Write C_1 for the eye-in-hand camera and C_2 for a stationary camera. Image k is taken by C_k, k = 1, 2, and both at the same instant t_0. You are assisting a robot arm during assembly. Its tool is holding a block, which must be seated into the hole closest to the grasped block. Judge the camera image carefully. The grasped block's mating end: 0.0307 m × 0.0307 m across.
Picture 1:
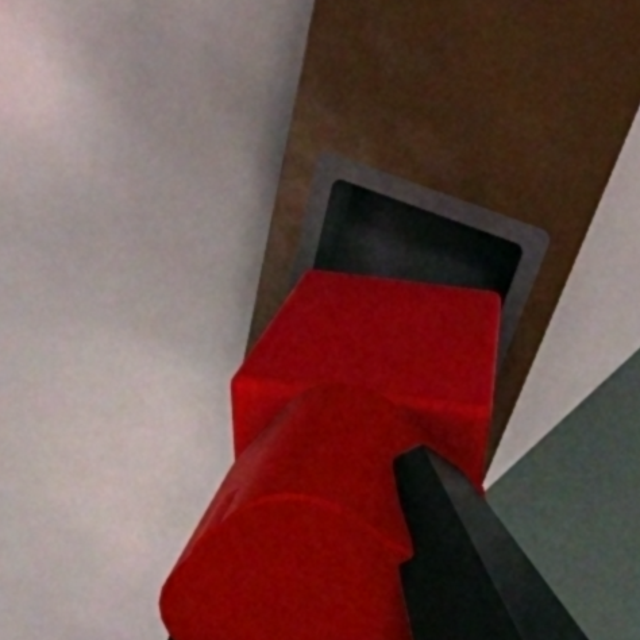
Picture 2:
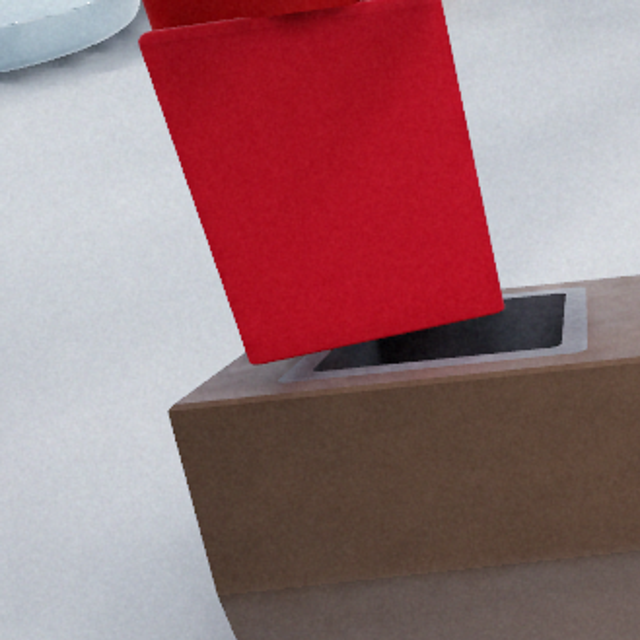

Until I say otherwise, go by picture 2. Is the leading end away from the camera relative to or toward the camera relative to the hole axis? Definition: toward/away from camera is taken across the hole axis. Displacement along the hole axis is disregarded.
Toward

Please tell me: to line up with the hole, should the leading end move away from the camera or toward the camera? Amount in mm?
Away, 1 mm

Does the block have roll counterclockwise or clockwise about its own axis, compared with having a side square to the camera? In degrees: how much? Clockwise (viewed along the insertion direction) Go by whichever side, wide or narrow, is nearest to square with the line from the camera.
Clockwise, 5°

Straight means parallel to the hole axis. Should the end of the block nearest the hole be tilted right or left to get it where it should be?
left

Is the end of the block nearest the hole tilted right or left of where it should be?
right

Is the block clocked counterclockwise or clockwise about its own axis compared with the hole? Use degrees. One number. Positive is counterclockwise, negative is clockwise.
12

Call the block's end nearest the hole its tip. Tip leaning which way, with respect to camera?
Away from the camera.

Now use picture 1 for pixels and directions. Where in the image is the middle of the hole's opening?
(400, 304)

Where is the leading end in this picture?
(395, 369)

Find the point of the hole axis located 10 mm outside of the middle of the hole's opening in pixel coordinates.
(385, 324)

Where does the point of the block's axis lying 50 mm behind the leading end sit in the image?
(331, 571)

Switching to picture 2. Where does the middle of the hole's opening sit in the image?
(454, 327)

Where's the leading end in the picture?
(381, 300)

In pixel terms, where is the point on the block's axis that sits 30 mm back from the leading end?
(320, 73)

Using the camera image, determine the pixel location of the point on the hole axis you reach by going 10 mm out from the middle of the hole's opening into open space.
(443, 258)

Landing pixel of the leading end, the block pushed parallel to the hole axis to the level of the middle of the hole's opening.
(388, 339)

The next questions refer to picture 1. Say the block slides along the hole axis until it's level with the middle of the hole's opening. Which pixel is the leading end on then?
(403, 357)

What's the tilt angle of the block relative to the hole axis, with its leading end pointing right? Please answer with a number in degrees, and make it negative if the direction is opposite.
-6

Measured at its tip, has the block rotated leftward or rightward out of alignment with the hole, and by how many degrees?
Leftward, 6°

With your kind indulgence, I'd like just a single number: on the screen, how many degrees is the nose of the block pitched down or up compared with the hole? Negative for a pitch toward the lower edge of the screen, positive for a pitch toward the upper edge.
+5°

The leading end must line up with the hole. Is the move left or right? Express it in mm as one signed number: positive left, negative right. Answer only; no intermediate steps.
0
